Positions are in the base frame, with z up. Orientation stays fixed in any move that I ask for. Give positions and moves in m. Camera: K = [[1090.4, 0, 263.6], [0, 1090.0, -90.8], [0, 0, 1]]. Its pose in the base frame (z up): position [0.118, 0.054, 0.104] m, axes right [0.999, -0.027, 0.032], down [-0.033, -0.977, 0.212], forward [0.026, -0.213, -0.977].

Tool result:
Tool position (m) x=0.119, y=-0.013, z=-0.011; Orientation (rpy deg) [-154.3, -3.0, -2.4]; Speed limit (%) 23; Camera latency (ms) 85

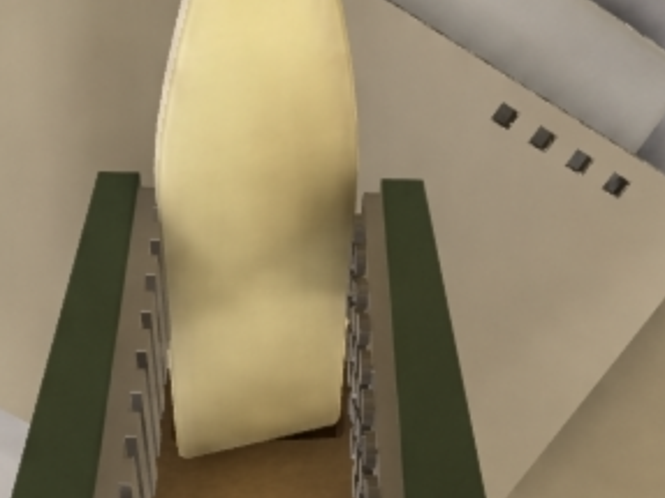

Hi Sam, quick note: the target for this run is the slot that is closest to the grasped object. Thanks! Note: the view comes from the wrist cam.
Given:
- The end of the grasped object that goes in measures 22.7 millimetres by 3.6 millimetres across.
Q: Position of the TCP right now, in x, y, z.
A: x=0.119, y=-0.013, z=-0.011

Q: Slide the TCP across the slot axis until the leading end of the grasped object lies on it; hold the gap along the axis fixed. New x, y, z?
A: x=0.119, y=-0.013, z=-0.012

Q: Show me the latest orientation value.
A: [-154.3, -3.0, -2.4]

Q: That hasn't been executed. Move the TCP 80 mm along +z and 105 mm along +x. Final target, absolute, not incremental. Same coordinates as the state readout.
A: x=0.224, y=-0.013, z=0.069
